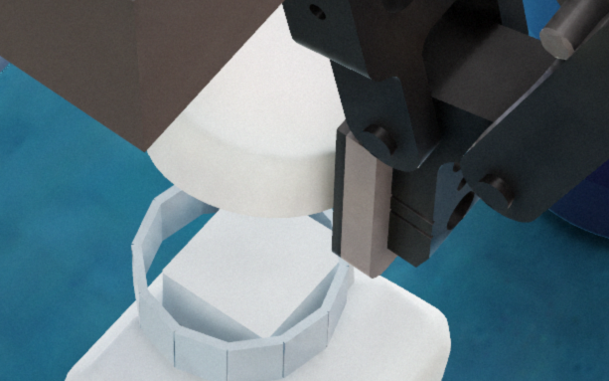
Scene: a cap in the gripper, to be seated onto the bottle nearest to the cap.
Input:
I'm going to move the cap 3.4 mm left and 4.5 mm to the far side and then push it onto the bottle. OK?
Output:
No. That move goes the wrong way. Swing the cap's rear end 6 degrees left and 7 degrees to the near side, pivoting on its bottom. Shift the cap 3.4 mm left and 4.5 mm to the near side. Then slide it straight on.
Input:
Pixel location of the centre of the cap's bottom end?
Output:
(268,122)
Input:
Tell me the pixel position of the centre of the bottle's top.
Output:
(242,255)
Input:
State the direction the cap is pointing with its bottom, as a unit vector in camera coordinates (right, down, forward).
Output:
[-0.18, 0.63, 0.76]
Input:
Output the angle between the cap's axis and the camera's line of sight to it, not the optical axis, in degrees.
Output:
40
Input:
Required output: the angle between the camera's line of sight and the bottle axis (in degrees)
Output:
30
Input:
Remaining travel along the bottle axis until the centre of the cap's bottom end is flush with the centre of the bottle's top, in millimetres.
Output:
30.0 mm
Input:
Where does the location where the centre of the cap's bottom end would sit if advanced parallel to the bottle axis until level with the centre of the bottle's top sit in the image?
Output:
(265,229)
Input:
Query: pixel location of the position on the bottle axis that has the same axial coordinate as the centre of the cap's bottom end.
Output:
(243,148)
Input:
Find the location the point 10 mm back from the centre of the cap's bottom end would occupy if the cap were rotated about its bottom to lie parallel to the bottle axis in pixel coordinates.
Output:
(269,83)
